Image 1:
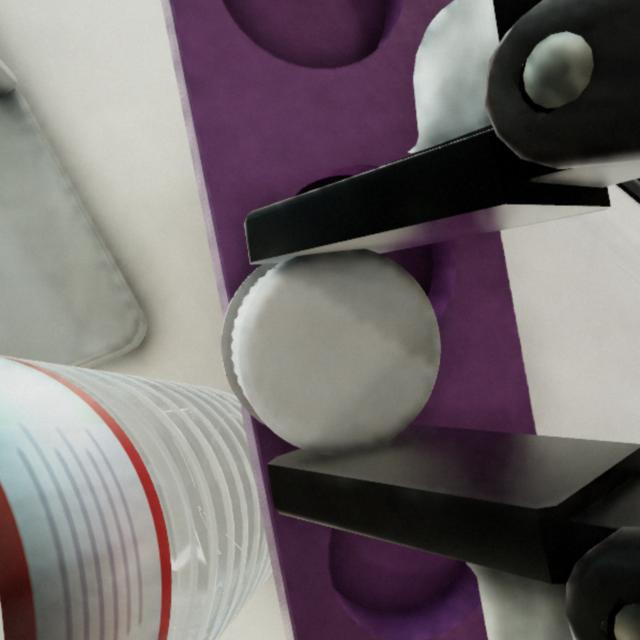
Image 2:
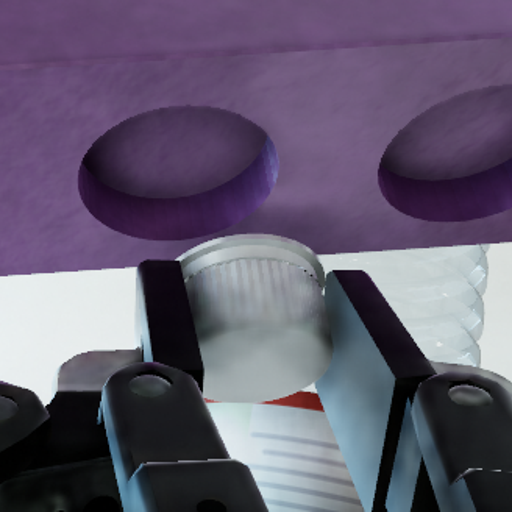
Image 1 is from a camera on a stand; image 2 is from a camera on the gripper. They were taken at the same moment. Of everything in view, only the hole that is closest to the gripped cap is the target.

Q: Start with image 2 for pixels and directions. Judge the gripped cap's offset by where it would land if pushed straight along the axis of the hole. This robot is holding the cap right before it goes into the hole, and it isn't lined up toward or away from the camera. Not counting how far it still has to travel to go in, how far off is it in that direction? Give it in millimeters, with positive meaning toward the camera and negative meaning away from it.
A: -15.0 mm
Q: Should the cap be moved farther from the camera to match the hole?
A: No
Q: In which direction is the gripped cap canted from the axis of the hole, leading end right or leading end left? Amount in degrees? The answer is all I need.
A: 1.5 deg right
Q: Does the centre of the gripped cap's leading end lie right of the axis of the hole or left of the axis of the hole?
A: Right
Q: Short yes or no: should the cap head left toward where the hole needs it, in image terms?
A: Yes
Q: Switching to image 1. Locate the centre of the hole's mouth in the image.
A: [367, 261]
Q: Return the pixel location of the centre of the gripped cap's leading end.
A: [316, 341]
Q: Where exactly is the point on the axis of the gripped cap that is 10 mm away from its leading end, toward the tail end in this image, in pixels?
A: [333, 346]
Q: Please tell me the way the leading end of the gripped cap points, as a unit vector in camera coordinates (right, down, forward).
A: [-0.27, 0.04, 0.96]
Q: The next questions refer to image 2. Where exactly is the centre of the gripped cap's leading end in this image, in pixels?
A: [241, 282]
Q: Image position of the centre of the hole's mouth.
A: [178, 178]
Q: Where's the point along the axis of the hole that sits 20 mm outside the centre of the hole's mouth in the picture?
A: [191, 276]
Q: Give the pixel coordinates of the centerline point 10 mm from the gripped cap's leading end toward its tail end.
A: [248, 332]
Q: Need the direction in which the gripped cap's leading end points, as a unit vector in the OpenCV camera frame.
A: [-0.03, -0.78, 0.62]
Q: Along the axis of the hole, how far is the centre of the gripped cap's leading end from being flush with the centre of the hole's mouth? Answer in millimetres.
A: 11.8 mm
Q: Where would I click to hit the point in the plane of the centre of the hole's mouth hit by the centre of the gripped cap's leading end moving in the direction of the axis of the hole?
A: [232, 227]
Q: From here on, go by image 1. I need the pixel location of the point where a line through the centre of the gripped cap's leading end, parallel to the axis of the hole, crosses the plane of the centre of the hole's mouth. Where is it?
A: [300, 335]
